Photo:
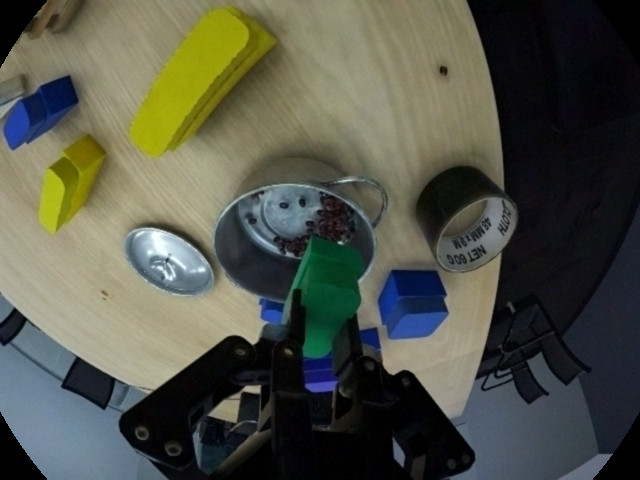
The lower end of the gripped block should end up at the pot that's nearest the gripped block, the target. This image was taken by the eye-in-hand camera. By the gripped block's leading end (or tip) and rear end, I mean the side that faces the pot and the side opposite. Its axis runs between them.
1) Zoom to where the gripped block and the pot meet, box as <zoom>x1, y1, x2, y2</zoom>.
<zoom>120, 110, 490, 480</zoom>
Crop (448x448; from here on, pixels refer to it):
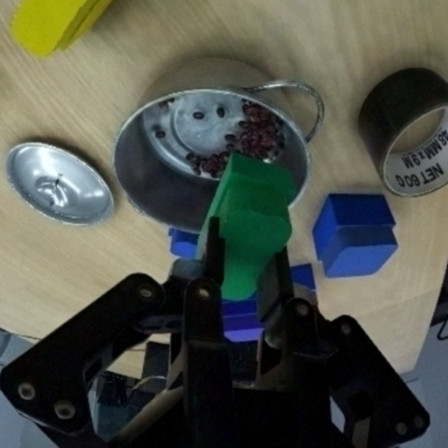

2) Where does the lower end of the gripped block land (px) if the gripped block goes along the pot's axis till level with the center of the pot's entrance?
(239, 177)

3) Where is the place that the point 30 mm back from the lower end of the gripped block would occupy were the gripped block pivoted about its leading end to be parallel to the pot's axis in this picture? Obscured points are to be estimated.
(242, 257)

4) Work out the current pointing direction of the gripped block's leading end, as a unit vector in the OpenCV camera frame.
[-0.01, -0.48, 0.87]

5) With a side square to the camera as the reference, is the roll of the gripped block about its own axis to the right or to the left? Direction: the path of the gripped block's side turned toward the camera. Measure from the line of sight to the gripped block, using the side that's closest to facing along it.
Right

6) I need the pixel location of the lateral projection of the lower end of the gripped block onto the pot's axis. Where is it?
(208, 210)

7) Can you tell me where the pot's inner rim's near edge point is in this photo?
(208, 93)

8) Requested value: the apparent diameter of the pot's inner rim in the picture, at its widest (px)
192 px

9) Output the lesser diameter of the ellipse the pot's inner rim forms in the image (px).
139 px

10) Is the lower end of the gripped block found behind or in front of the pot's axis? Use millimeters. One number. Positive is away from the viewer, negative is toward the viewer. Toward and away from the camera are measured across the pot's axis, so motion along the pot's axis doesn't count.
-1.7

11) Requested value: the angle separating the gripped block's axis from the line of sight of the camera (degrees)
38.7°

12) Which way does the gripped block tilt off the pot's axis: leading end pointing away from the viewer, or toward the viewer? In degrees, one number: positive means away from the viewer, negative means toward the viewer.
12.5

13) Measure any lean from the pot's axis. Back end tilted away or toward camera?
toward

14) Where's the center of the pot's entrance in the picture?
(210, 179)

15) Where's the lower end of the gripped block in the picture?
(240, 208)

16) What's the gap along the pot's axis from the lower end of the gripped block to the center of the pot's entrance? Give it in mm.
23.4 mm
